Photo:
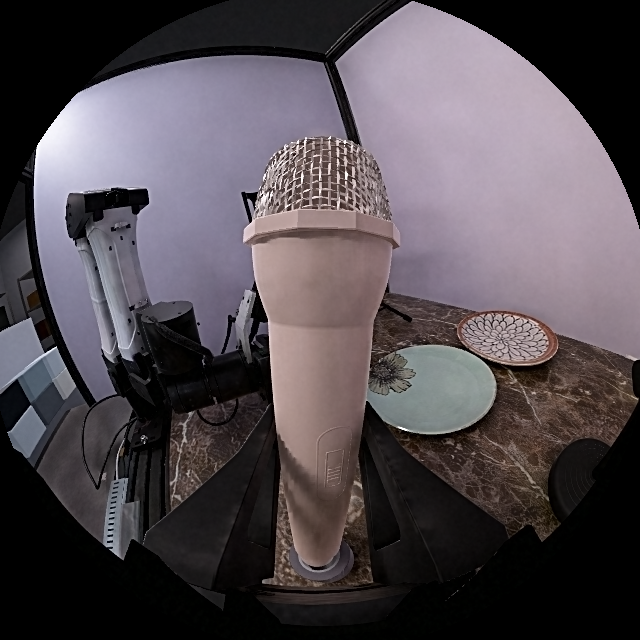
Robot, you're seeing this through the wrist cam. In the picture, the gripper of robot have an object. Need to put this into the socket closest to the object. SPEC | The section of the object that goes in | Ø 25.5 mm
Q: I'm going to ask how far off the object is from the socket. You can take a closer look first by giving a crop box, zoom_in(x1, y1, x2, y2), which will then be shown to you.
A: zoom_in(250, 470, 370, 590)
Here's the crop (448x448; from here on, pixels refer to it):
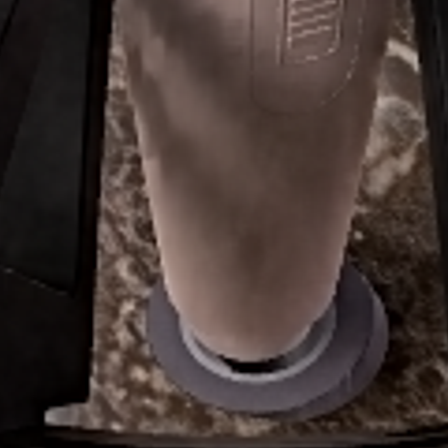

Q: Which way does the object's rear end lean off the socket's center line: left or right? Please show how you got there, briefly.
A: Leading end at (250, 312)
50 mm back along its center line: (251, 210)
If it were straight, that would be at (181, 262)
The difference has a component of 65.3 px right
At about 6.16 px/mm, that's 65.3 / 6.16 = 10.6 mm
Its rear end leans asin(10.6 / 50) = 12° that way, so its leading end points left
Final answer: right

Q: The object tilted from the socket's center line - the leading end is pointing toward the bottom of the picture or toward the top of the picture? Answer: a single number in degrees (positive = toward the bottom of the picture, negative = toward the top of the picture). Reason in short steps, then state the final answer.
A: Leading end at (250, 312)
50 mm back along its center line: (251, 210)
If it were straight, that would be at (181, 262)
The difference has a component of 54.7 px toward the top of the picture
At about 5.28 px/mm, that's 54.7 / 5.28 = 10.4 mm
Its rear end leans asin(10.4 / 50) = 12° that way, so its leading end points toward the bottom of the picture
Final answer: 12
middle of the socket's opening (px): (256, 316)
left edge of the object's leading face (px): (186, 308)

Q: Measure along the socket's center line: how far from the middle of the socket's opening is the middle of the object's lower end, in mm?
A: Unclear at this size: probably 2 to 24 mm. A closer look would settle it.
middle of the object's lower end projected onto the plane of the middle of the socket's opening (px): (256, 317)
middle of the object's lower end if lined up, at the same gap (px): (250, 311)
